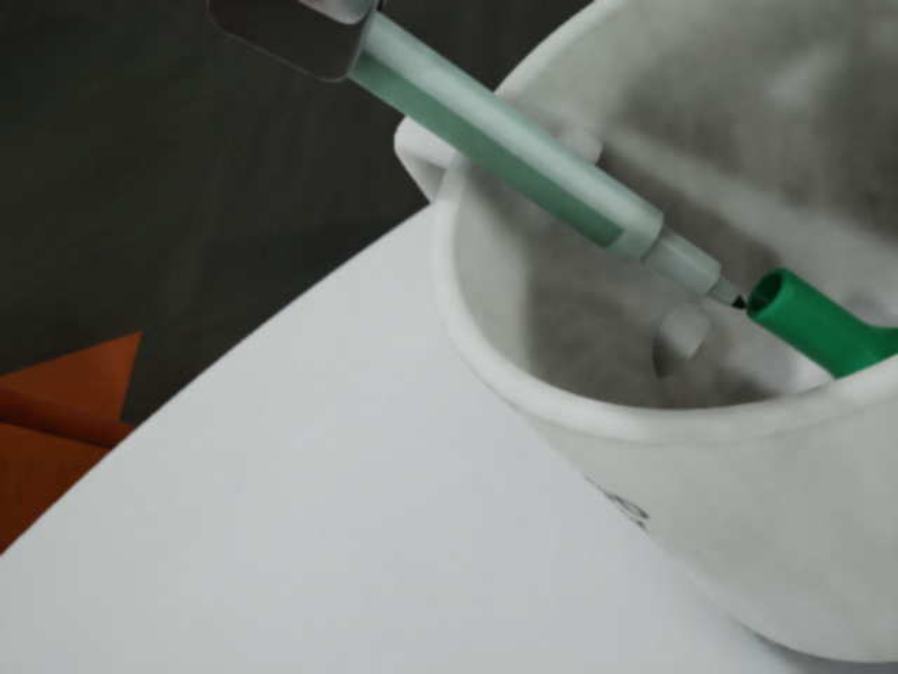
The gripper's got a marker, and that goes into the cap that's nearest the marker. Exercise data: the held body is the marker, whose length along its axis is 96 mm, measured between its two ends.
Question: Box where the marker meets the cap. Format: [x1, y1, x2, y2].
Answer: [560, 200, 790, 430]
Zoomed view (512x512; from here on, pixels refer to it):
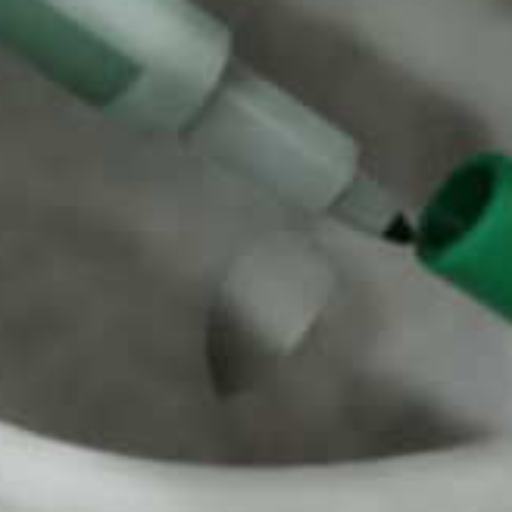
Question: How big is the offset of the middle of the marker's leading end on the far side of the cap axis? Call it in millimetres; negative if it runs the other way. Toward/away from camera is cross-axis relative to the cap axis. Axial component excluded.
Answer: -1.9
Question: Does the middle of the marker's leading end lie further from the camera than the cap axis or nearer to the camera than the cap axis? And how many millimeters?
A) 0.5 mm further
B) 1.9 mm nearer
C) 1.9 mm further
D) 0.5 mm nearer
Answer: B
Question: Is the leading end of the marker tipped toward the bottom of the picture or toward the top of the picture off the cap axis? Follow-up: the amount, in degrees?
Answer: 0.2 deg down
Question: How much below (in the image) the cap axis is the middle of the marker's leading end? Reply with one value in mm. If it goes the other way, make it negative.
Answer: +3.9
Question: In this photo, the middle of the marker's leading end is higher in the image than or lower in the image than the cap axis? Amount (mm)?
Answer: 3.9 mm lower
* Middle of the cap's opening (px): [459, 207]
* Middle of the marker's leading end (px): [413, 240]
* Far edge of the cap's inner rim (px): [440, 195]
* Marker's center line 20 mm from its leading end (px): [201, 95]
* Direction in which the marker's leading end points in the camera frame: [0.82, 0.51, 0.27]
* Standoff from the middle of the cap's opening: 2.3 mm
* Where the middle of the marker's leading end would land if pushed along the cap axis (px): [437, 257]
